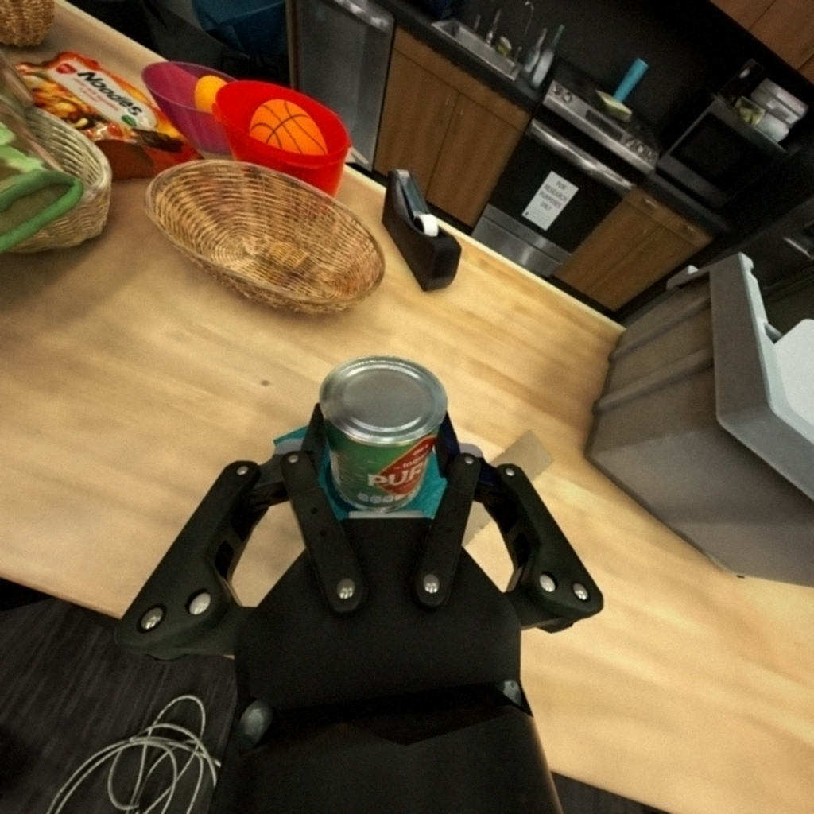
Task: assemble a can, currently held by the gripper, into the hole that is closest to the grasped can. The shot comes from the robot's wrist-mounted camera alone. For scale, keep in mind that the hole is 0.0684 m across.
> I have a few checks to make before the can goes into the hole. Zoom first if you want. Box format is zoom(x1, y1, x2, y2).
zoom(280, 350, 460, 530)
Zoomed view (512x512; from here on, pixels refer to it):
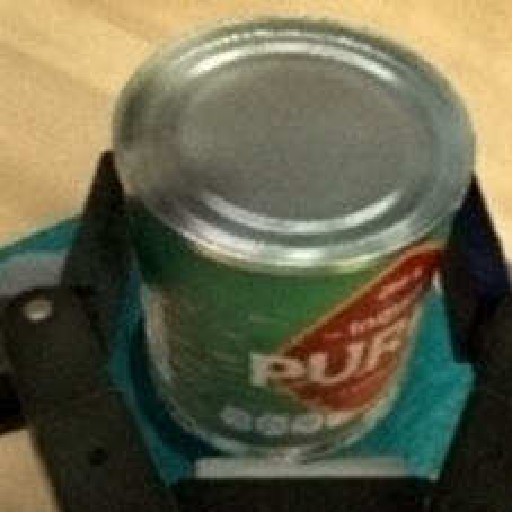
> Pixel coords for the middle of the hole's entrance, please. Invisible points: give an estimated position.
(258, 343)
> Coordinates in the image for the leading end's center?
(281, 333)
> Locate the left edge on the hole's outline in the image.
(129, 336)
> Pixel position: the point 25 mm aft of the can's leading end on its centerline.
(286, 277)
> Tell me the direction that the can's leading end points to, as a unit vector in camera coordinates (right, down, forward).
[-0.12, 0.70, 0.71]
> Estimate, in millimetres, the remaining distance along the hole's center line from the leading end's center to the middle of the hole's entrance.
Can't tell exactly from nearly end-on: probably 0 to 17 mm. A side view would help.
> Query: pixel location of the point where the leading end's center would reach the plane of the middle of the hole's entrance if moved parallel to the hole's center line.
(271, 343)
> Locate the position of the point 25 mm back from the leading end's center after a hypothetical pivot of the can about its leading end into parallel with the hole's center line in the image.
(303, 313)
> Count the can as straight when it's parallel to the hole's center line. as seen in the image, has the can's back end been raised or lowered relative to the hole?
it's been raised.
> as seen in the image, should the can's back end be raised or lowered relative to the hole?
it should be lowered.
